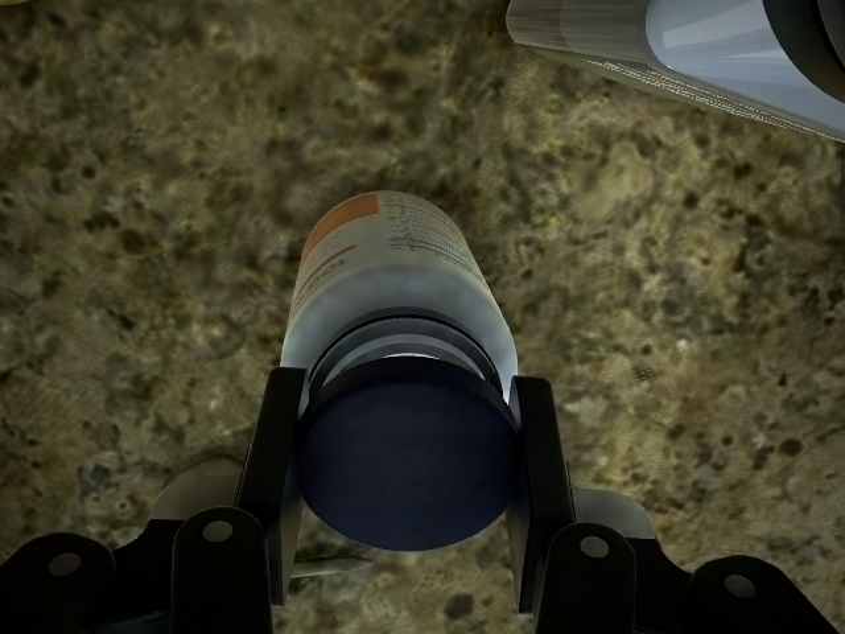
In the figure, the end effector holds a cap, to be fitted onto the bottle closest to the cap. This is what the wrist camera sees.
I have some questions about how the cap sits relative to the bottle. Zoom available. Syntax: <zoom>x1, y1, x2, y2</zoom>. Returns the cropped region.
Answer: <zoom>240, 260, 590, 610</zoom>
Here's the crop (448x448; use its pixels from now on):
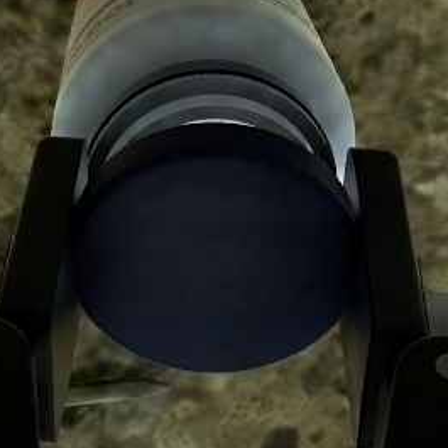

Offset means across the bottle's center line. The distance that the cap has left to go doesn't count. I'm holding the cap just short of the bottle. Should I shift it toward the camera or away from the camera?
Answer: I should shift it away from the camera.

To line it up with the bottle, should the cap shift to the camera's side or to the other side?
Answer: the other side

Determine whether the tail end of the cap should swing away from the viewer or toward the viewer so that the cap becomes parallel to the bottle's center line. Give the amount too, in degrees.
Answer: 11.4° toward

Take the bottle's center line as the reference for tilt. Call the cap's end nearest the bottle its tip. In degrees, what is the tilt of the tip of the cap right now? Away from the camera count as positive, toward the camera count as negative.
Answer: -11.4°

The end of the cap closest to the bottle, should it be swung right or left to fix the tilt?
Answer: It should be swung left.

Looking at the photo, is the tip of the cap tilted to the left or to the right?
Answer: To the right.

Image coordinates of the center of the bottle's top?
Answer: (212, 213)

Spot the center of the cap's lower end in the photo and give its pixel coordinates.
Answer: (215, 239)

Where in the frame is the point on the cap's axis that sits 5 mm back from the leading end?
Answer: (214, 264)

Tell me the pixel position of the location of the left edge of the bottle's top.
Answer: (97, 229)

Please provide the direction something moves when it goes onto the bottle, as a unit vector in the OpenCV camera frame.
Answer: [-0.08, -0.33, 0.94]

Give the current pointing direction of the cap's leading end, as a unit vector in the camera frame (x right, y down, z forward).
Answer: [0.00, -0.52, 0.86]

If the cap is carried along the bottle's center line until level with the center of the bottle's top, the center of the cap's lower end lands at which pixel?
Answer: (211, 209)
